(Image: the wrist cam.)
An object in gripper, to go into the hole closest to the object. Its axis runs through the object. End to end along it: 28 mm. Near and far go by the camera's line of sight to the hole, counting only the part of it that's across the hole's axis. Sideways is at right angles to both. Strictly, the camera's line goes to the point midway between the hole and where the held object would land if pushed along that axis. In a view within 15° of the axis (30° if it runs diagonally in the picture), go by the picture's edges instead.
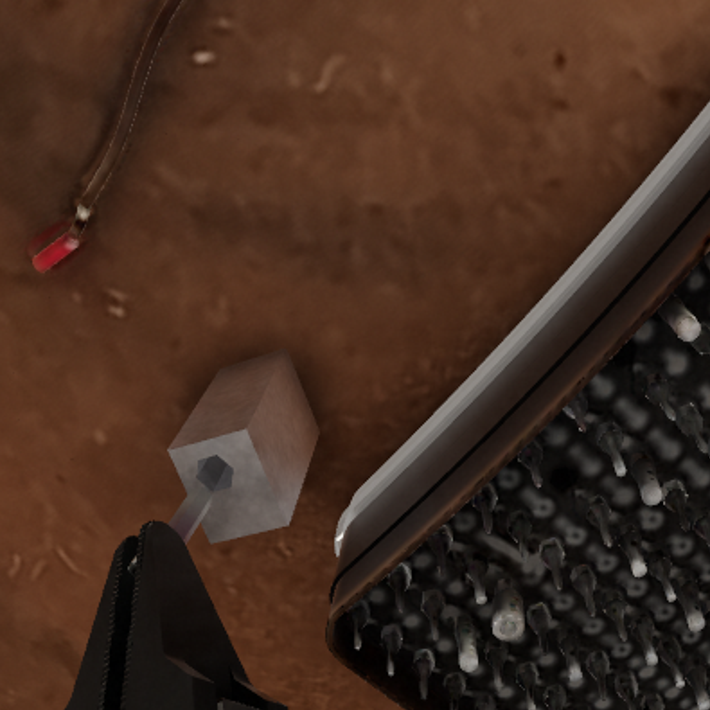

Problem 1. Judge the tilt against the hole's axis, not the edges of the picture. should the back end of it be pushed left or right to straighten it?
right

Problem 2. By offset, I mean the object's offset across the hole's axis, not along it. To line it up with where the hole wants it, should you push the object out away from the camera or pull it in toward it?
Pull in
